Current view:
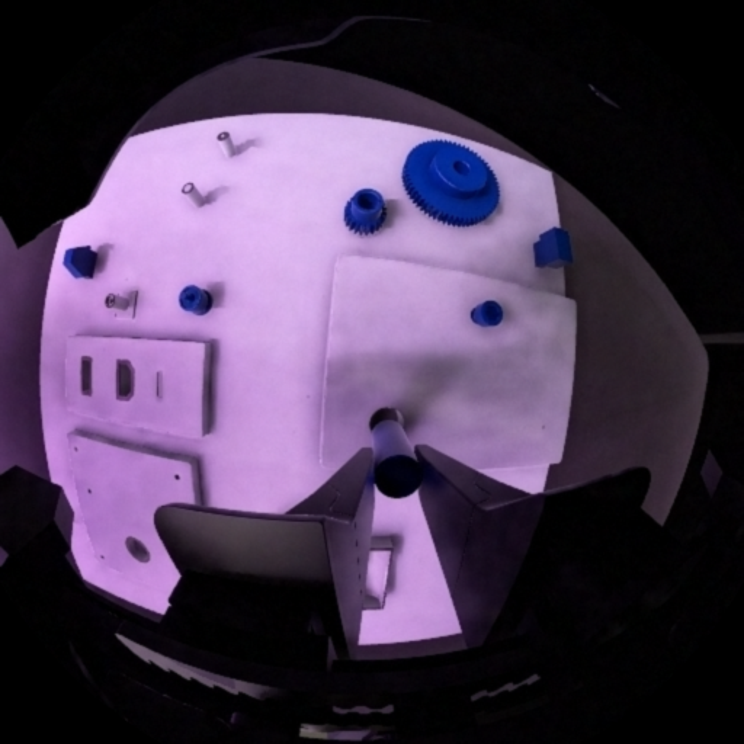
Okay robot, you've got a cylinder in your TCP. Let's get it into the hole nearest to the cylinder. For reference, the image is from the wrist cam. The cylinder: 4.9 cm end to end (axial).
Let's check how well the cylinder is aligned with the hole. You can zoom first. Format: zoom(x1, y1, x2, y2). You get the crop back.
zoom(330, 350, 480, 500)
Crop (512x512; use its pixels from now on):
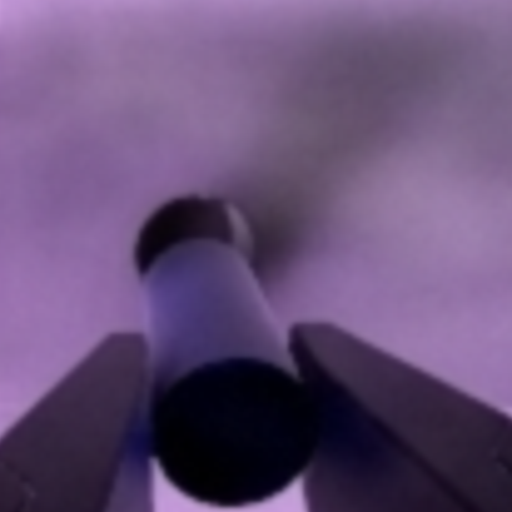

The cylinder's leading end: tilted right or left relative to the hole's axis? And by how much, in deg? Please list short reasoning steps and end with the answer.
Leading end at (199, 292)
30 mm back along its center line: (217, 365)
If it were straight, that would be at (247, 359)
The difference has a component of 29.6 px left
At about 8.76 px/mm, that's 29.6 / 8.76 = 3.4 mm
Its rear end leans asin(3.4 / 30) = 7° that way, so its leading end points right
Final answer: 7° right

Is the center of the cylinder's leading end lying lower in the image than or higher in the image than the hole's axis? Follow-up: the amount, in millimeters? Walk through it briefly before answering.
Leading end at (199, 292), hole at (195, 254)
Gap along the axis ≈ 2.4 mm
Pushed straight in, it lands at (196, 288)
Its miss has a component of 33.9 px down in the image
Scale that way ≈ 6.8 px/mm
Offset = 33.9 / 6.8 = 5.0 mm
Final answer: 5.0 mm lower
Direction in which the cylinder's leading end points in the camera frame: [-0.01, -0.06, 1.00]
